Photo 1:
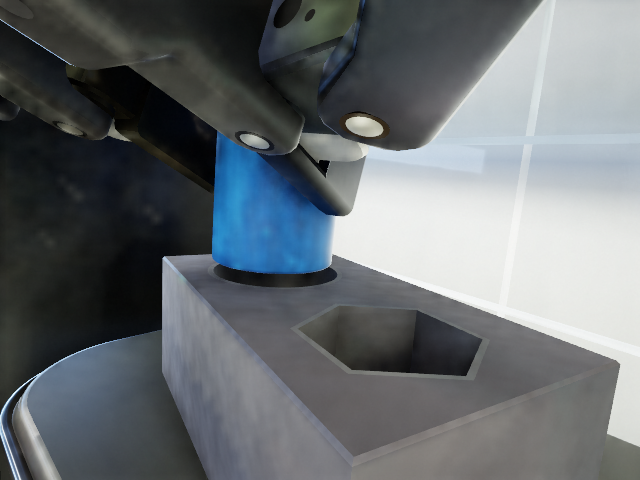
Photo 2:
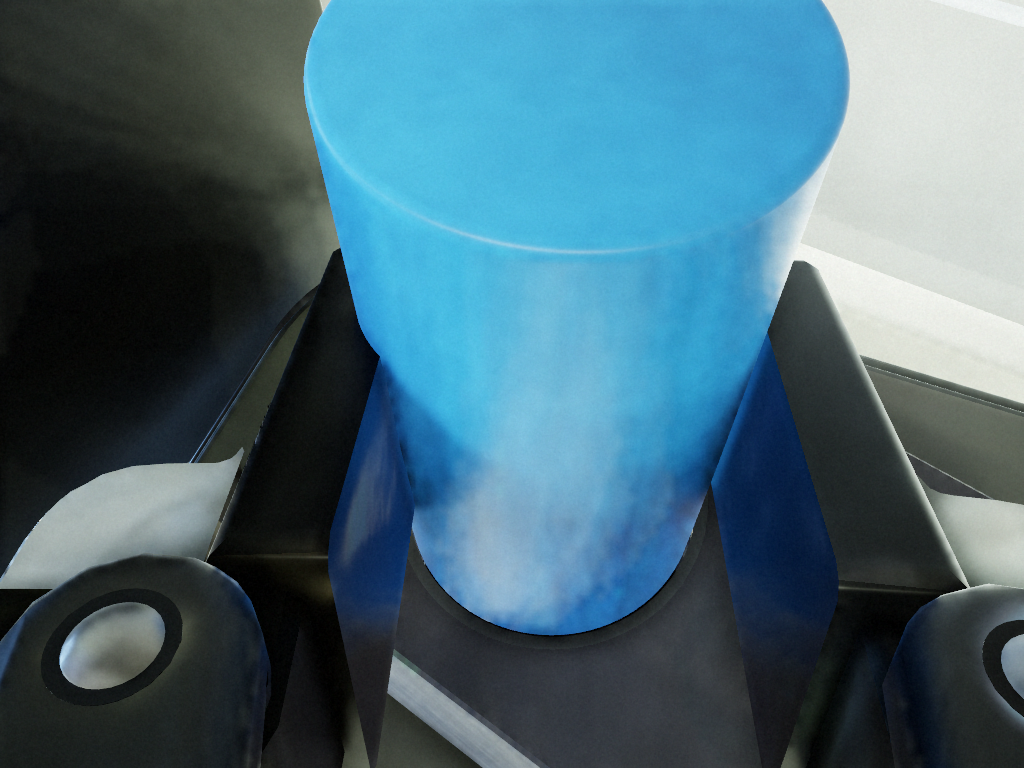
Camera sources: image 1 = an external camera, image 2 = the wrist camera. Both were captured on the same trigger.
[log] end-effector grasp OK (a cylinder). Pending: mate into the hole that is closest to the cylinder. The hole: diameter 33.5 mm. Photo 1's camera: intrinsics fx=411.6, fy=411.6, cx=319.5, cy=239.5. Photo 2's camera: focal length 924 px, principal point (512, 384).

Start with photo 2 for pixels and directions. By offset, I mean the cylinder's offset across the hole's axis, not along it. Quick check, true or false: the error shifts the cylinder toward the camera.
True
